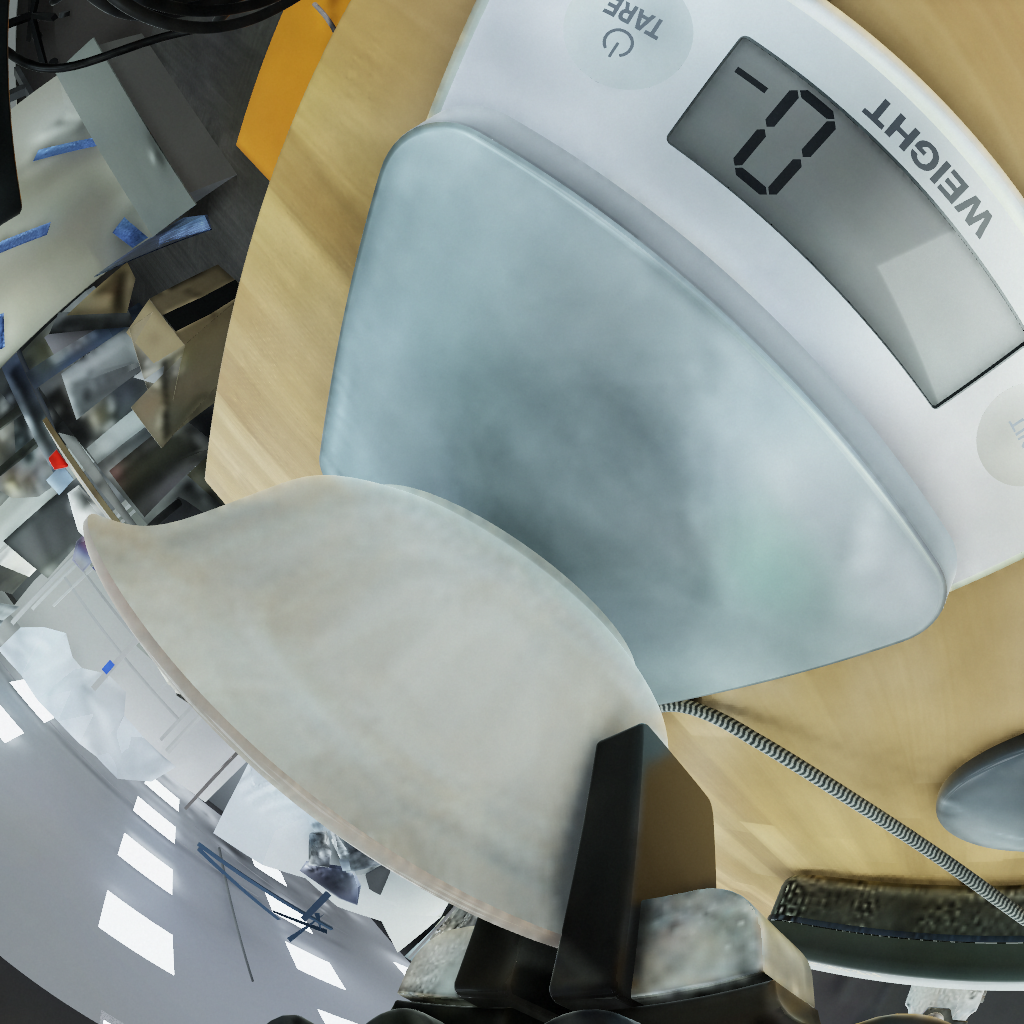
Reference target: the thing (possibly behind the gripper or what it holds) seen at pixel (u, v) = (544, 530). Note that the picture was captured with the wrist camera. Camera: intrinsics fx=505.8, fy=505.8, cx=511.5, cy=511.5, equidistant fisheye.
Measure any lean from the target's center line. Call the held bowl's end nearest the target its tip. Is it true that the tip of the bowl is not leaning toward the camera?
No
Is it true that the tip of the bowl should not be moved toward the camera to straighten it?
Yes
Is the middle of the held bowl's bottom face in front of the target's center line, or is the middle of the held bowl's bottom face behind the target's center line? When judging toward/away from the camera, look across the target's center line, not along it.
behind
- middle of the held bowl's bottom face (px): (488, 603)
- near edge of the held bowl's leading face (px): (530, 546)
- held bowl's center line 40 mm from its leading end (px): (393, 733)
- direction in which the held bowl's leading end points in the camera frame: [0.54, -0.70, 0.46]
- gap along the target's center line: 21.9 mm
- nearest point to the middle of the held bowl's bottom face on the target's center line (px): (500, 592)
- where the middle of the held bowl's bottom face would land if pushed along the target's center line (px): (531, 545)
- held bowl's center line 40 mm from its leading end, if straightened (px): (392, 731)
